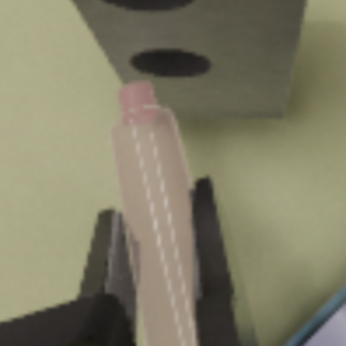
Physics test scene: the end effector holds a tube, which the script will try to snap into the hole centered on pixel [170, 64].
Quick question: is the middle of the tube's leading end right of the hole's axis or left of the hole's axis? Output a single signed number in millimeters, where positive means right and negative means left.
-10

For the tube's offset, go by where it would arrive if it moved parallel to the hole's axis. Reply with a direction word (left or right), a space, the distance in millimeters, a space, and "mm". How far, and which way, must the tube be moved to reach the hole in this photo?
right 10 mm

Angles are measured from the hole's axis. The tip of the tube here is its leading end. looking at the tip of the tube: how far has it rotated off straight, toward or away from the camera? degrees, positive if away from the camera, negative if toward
+3.9°

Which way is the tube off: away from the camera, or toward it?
away

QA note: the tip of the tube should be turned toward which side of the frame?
Right

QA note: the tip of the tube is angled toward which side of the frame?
Left

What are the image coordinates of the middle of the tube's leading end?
x=134, y=88

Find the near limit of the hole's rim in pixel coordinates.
x=173, y=49

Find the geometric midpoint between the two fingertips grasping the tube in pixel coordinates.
x=164, y=219

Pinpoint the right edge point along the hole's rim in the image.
x=211, y=67

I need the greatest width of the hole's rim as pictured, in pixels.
82

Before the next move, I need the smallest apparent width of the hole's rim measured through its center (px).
28

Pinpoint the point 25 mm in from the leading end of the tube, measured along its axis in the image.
x=152, y=172

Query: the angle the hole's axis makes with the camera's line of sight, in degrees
70.7

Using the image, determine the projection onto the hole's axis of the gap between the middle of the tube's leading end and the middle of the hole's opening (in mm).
4

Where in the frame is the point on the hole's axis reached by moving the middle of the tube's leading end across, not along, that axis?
x=170, y=77

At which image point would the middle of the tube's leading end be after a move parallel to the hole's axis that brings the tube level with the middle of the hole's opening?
x=135, y=76
